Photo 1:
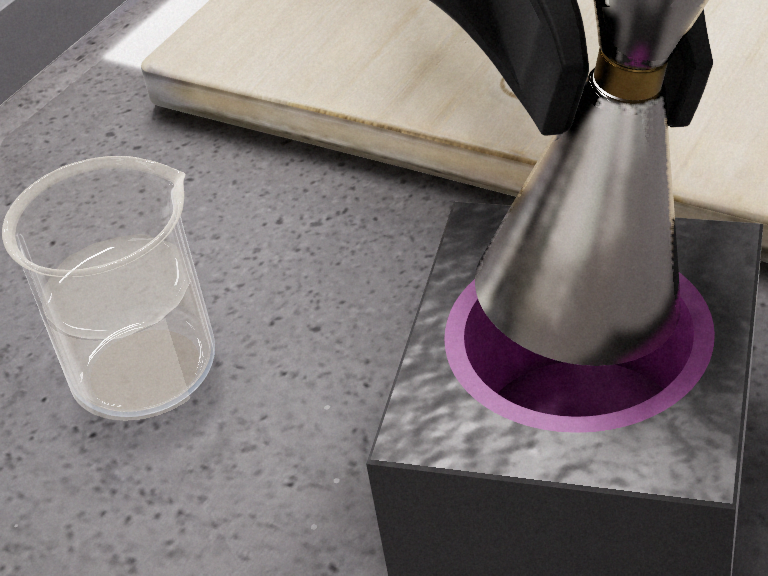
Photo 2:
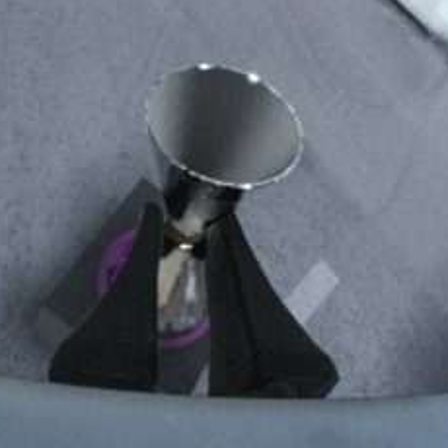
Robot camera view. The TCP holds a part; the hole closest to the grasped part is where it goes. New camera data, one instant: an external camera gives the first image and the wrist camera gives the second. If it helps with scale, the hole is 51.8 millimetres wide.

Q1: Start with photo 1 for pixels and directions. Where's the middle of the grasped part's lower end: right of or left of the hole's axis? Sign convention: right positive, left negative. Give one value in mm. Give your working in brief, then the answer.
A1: Leading end at (577, 291), hole at (577, 331)
Gap along the axis ≈ 7.1 mm
Pushed straight in, it lands at (578, 313)
Its miss has a component of 1.2 px right
Scale that way ≈ 4.4 px/mm
Offset = 1.2 / 4.4 = 0.3 mm
So: 0.3
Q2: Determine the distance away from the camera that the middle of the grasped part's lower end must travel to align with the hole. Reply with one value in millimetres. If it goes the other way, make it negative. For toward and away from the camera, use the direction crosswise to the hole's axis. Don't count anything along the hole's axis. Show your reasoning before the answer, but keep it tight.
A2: Photo 1: leading end at (577, 291), hole at (577, 331)
Photo 2: leading end at (161, 290), hole at (161, 284)
Let g be the gap along the axis, d the offset away from photo 1's camera, and s the offset to the right in photo 1
s ≈ 0.3 mm
In photo 1 it looks 9.1 mm out along the axis: 0.71 g + 0.71 d = 9.1
In photo 2 it looks -1.8 mm out along the axis: 0.45 g - 0.83 d - 0.34 s = -1.8
Solving: g = 7.0 mm, d = 5.8 mm
So: -5.8
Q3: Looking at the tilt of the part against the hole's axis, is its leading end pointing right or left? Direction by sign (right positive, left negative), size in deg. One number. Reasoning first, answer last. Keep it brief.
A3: Leading end at (577, 291)
50 mm back along its center line: (619, 113)
If it were straight, that would be at (571, 112)
The difference has a component of 48.4 px right
At about 4.98 px/mm, that's 48.4 / 4.98 = 9.7 mm
Its tail end leans asin(9.7 / 50) = 11° that way, so its leading end points left
So: -11
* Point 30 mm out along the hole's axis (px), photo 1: (574, 231)
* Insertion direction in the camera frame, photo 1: [0.12, 0.73, 0.68]
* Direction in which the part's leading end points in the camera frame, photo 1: [-0.08, 0.72, 0.69]
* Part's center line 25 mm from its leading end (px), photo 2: (170, 267)
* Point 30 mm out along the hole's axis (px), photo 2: (184, 262)
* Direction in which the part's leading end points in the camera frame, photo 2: [-0.20, 0.52, 0.83]
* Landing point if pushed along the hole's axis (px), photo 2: (156, 294)
